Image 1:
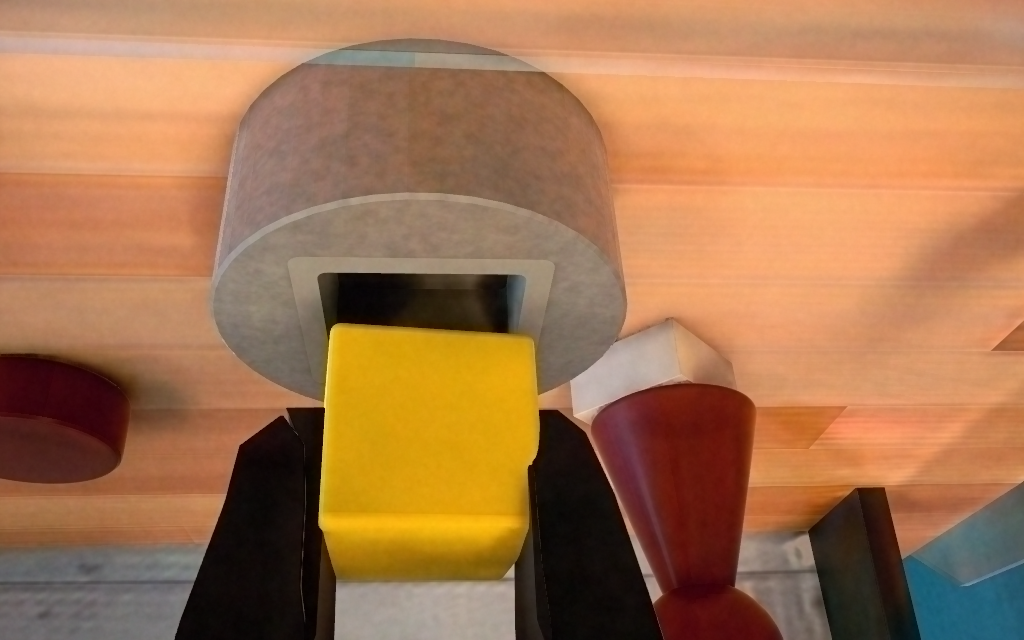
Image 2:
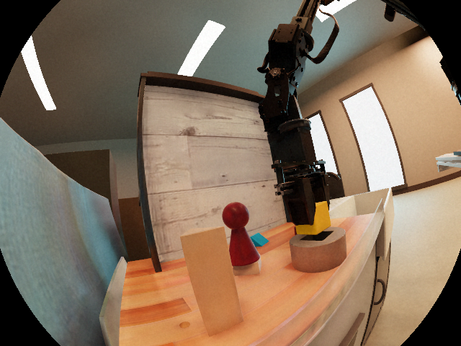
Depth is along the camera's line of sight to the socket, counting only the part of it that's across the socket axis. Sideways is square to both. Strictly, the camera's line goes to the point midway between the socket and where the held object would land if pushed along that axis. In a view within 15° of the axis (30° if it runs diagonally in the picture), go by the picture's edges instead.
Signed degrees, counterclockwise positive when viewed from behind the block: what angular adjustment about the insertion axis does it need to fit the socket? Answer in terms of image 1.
+7
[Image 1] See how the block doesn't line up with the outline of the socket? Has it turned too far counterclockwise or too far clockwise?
clockwise
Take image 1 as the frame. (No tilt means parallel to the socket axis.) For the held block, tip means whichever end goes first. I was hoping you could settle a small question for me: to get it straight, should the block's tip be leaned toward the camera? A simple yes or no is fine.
No
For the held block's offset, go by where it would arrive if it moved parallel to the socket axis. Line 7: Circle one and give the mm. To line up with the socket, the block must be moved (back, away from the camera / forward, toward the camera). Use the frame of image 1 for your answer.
Forward, toward the camera, 3.0 mm
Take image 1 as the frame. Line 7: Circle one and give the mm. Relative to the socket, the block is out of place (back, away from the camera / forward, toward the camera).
Back, away from the camera, 3.0 mm
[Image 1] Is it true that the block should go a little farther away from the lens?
No
